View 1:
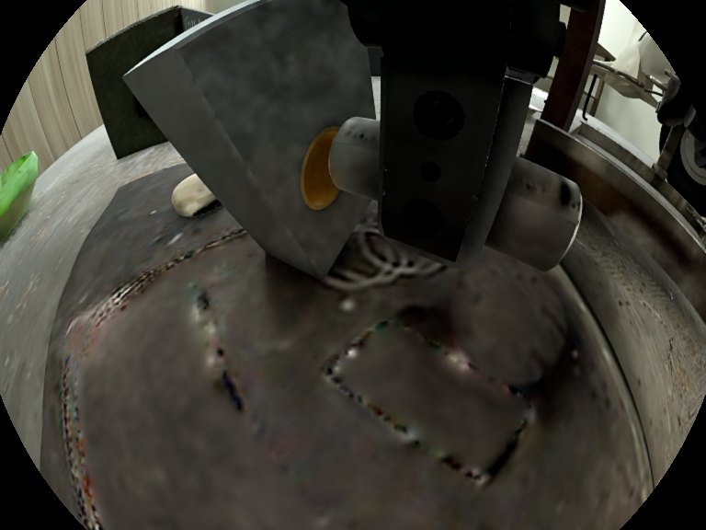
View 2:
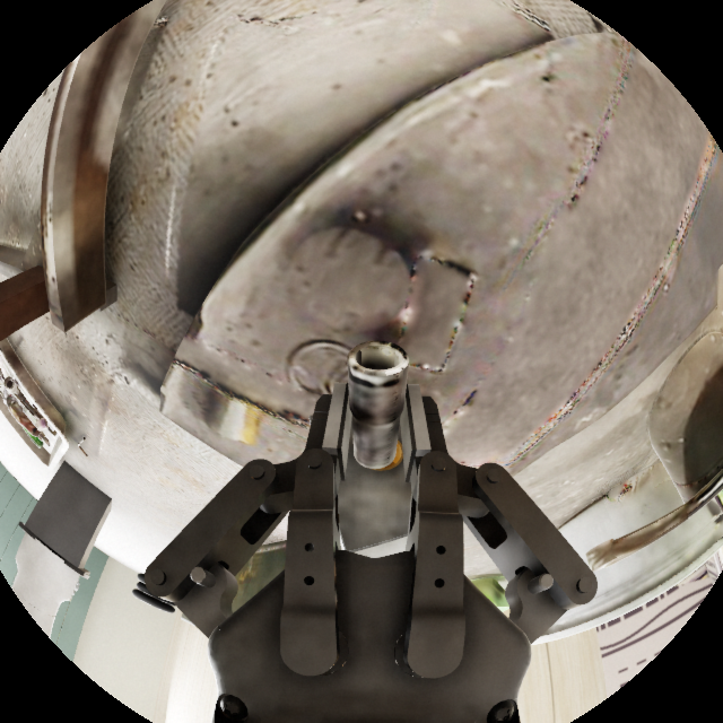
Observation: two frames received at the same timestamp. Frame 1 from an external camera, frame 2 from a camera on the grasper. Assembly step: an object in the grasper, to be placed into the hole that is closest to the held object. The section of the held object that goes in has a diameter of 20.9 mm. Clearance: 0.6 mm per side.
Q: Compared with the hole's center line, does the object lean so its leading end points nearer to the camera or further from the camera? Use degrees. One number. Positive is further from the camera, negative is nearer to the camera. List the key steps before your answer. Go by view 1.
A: If it were straight, the object would be seen about 62° from end-on
It's seen about 61° from end-on
Its tail end leans 62 - 61 = 1° nearer to the camera, so its leading end points further from the camera
Final answer: 1

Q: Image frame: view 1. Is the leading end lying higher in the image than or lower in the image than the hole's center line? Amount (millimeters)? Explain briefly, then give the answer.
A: Leading end at (347, 152), hole at (328, 168)
Gap along the axis ≈ 4.6 mm
Pushed straight in, it lands at (333, 149)
Its miss has a component of 20.0 px toward the top of the picture
Scale that way ≈ 3.45 px/mm
Offset = 20.0 / 3.45 = 5.8 mm
Final answer: higher, 5.8 mm
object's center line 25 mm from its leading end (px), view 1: (436, 177)
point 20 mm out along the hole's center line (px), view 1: (393, 188)
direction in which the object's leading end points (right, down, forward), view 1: [-0.86, -0.38, 0.34]
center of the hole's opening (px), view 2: (380, 451)
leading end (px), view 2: (374, 453)
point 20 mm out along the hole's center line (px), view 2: (381, 425)
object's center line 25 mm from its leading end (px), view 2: (376, 418)
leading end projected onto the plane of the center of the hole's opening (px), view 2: (374, 458)
